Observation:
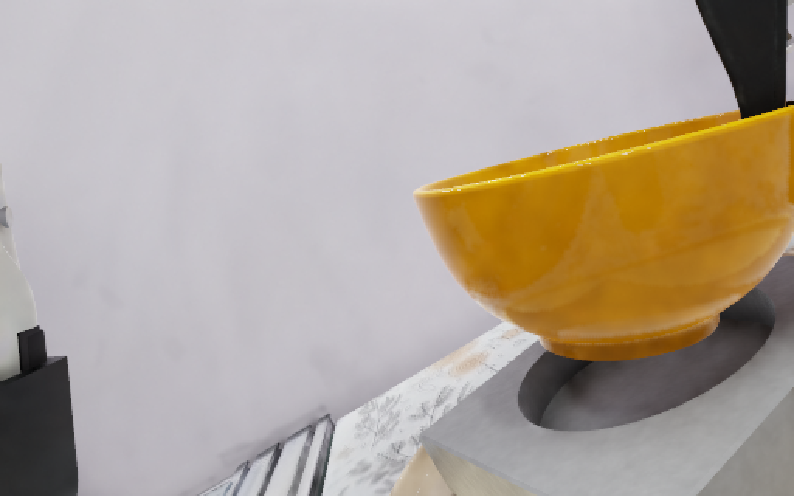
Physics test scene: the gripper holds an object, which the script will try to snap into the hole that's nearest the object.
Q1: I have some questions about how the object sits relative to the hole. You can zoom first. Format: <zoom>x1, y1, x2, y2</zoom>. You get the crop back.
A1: <zoom>344, 46, 794, 496</zoom>
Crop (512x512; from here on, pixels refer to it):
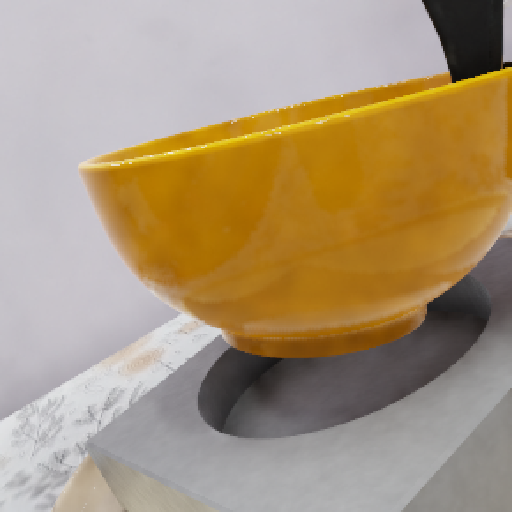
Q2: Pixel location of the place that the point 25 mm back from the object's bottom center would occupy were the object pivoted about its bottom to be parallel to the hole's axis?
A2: (275, 243)
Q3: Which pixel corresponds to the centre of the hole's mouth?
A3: (327, 344)
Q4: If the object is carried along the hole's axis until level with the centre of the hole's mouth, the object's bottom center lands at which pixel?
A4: (335, 349)
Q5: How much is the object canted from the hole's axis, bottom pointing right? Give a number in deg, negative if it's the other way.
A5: -17
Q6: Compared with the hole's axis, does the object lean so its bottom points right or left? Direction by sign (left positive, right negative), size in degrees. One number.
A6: 17
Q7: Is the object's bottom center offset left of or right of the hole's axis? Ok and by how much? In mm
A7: 1.0 mm right
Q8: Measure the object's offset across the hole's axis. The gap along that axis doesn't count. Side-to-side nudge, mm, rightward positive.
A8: -1.0 mm
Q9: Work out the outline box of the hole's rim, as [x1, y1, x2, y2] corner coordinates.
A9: [197, 269, 491, 438]
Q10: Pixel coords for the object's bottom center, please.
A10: (318, 319)
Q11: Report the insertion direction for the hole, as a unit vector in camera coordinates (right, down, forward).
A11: [0.51, 0.86, 0.08]
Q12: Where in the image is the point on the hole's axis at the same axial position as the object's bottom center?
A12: (311, 315)
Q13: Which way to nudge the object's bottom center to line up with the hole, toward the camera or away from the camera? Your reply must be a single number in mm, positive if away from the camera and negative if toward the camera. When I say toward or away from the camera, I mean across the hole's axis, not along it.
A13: 5.0
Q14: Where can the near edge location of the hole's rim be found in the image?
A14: (366, 415)
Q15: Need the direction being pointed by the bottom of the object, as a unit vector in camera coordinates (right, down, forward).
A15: [0.24, 0.96, 0.14]
